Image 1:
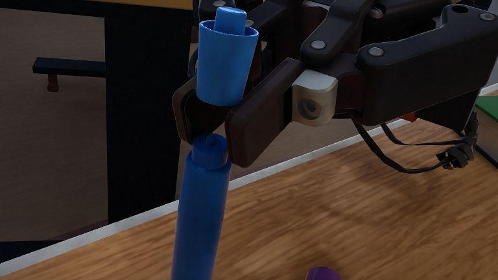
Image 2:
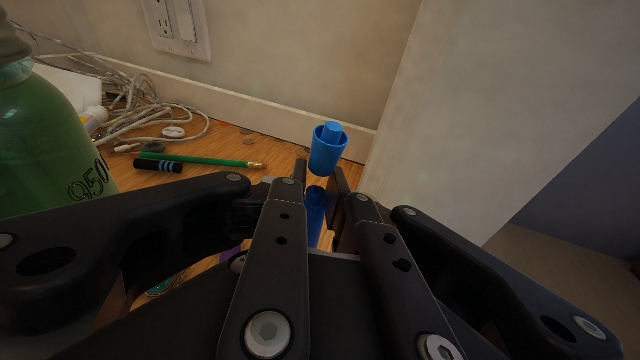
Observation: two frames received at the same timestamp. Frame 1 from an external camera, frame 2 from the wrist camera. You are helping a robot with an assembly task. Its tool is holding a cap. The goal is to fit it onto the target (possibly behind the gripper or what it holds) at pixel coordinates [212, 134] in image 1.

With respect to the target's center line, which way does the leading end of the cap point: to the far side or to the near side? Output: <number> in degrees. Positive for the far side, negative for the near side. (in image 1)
-9

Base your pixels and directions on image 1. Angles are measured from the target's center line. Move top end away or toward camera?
toward

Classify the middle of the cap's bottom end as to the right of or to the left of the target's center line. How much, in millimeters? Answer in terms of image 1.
0 mm
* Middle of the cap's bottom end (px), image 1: [219, 97]
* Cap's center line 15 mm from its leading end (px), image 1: [226, 51]
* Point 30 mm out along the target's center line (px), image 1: [225, 52]
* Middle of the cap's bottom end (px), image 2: [320, 167]
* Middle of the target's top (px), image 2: [316, 187]
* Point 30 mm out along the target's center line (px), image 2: [325, 142]
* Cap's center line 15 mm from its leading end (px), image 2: [327, 146]
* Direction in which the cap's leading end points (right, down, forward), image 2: [-0.23, 0.68, 0.69]
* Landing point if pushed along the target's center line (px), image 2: [316, 187]
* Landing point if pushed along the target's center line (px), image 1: [213, 134]
